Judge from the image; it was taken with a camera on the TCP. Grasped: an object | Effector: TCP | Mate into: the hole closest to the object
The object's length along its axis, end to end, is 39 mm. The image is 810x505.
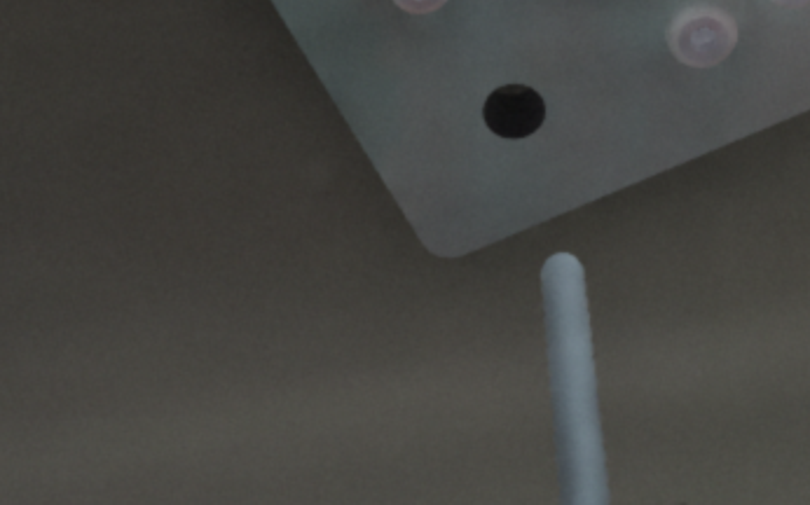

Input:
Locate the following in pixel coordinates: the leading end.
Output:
(561, 268)
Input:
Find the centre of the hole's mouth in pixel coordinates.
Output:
(514, 111)
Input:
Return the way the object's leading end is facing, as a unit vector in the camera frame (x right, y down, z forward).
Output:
[-0.04, -0.46, 0.89]
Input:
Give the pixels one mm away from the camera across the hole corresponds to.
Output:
9.2
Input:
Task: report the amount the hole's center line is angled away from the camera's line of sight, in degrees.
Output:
29 deg
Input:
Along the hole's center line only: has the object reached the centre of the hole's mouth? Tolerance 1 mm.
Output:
no
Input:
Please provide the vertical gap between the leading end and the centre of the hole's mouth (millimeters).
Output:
30.3 mm
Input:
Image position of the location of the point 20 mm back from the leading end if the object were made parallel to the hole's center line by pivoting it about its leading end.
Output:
(577, 436)
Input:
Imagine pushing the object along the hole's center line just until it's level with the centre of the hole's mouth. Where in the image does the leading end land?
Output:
(544, 87)
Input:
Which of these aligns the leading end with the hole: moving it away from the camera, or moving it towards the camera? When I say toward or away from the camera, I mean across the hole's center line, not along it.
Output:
away
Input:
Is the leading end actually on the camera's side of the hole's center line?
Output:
yes
